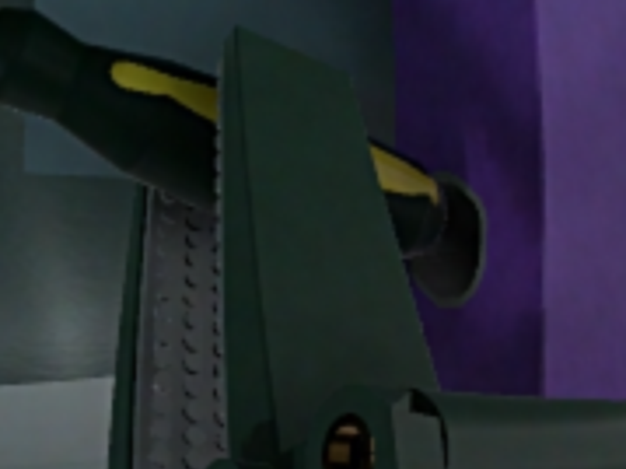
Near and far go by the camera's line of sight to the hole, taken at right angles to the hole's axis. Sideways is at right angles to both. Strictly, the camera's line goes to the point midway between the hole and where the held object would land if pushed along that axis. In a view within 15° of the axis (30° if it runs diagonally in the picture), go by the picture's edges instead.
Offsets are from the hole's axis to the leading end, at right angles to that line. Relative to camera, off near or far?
Near
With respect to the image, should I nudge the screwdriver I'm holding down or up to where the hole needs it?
down
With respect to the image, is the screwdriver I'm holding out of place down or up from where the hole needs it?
up
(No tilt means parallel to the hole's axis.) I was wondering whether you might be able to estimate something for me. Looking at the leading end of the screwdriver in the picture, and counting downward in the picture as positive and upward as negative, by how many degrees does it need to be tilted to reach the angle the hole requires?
-18°
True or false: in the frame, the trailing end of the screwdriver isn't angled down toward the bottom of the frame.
True
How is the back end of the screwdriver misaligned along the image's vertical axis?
Tilted up
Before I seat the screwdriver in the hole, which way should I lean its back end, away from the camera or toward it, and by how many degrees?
Away from the camera, by 8 degrees.
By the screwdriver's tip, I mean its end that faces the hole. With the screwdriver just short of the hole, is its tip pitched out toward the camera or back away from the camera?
Back away from the camera
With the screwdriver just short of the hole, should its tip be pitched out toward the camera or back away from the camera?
Out toward the camera
